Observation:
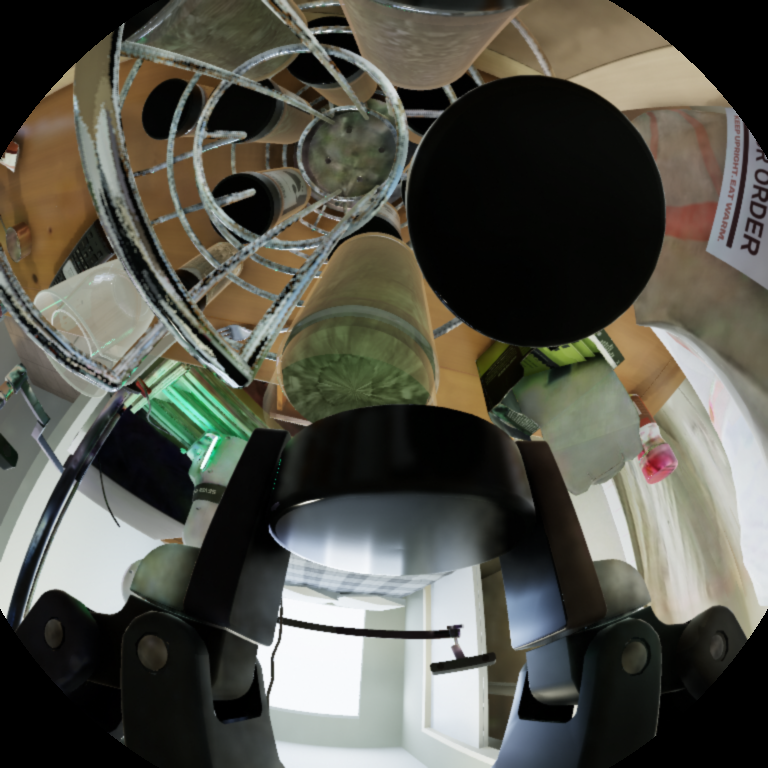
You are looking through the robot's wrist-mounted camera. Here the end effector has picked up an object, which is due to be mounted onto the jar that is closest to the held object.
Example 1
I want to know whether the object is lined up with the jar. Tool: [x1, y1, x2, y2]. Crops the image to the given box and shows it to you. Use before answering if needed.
[120, 210, 580, 670]
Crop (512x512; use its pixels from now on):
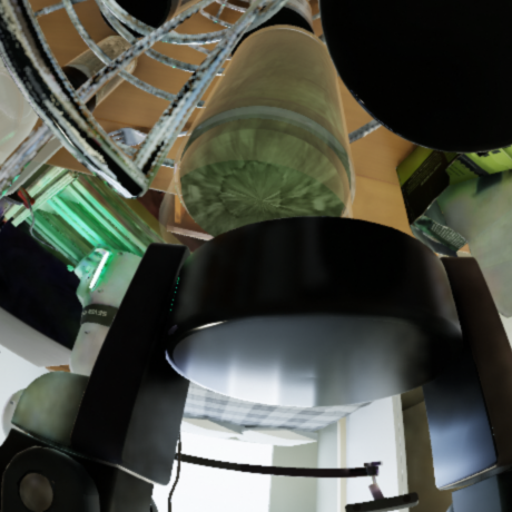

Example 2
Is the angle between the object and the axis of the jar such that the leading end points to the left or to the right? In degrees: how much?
Left, 1°

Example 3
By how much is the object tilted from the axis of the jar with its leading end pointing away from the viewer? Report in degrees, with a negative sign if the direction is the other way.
-1

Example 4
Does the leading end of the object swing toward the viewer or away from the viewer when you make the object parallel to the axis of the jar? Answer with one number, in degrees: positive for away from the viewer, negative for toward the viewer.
+1

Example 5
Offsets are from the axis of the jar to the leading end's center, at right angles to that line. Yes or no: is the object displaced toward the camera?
Yes
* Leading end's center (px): [312, 308]
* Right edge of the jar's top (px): [343, 207]
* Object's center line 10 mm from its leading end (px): [312, 363]
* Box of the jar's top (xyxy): [181, 128, 344, 253]
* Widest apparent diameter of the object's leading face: 269 px
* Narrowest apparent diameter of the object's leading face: 140 px
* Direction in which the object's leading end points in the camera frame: [0.03, -0.67, 0.74]
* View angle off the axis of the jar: 43°
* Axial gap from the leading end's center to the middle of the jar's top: 26.9 mm
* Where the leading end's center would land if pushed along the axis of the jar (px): [312, 200]
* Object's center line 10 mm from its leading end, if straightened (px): [311, 363]
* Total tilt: 1°
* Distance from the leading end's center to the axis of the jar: 11.4 mm
